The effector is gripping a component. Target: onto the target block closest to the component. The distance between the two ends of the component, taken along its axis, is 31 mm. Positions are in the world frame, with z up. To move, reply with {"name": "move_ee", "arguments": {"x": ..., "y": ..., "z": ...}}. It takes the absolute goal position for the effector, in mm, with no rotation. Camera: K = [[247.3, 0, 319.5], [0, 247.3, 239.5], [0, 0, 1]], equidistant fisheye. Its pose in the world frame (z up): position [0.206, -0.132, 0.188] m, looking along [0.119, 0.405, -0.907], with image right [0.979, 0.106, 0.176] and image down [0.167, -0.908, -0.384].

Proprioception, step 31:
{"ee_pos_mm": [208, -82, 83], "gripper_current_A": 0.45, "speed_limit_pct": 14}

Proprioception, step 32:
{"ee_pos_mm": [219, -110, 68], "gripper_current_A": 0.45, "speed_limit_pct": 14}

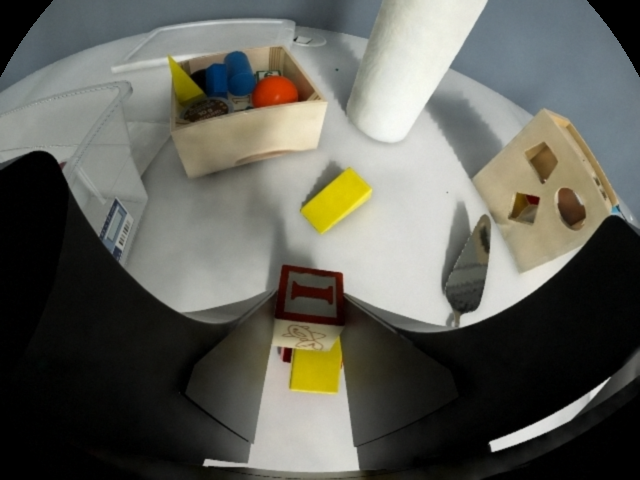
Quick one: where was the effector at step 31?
[208, -82, 83]
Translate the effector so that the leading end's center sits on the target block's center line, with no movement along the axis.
{"name": "move_ee", "arguments": {"x": 231, "y": -120, "z": 68}}
